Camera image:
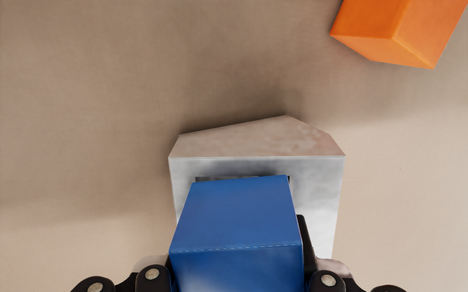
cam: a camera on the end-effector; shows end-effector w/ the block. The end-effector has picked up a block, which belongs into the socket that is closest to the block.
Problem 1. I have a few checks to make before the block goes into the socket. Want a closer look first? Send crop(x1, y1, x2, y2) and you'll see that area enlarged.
crop(150, 92, 350, 292)
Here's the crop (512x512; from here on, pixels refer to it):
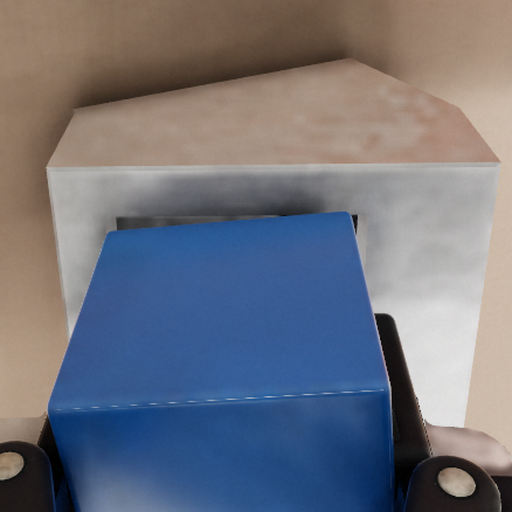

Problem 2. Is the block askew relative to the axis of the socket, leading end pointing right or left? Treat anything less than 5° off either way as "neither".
neither

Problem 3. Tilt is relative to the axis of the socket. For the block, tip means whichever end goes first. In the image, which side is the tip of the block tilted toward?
Right

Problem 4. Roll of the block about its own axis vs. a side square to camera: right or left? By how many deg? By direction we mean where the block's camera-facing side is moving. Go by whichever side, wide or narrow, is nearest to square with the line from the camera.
Left, 8.0°

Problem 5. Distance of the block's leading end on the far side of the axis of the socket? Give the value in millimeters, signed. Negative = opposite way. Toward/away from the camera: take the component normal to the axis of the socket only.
-3.3

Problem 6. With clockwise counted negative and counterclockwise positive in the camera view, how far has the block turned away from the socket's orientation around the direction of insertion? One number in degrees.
+5.9°

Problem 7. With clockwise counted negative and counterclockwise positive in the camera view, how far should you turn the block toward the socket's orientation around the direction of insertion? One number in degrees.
-5.9°
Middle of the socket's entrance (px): [237, 323]
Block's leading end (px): [240, 318]
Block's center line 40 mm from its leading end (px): [235, 472]
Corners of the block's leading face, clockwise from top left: [105, 228], [350, 207], [362, 400], [145, 413]
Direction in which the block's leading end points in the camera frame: [0.05, -0.41, 0.91]
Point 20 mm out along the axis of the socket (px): [238, 388]
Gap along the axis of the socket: 2.7 mm
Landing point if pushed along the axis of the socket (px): [240, 310]
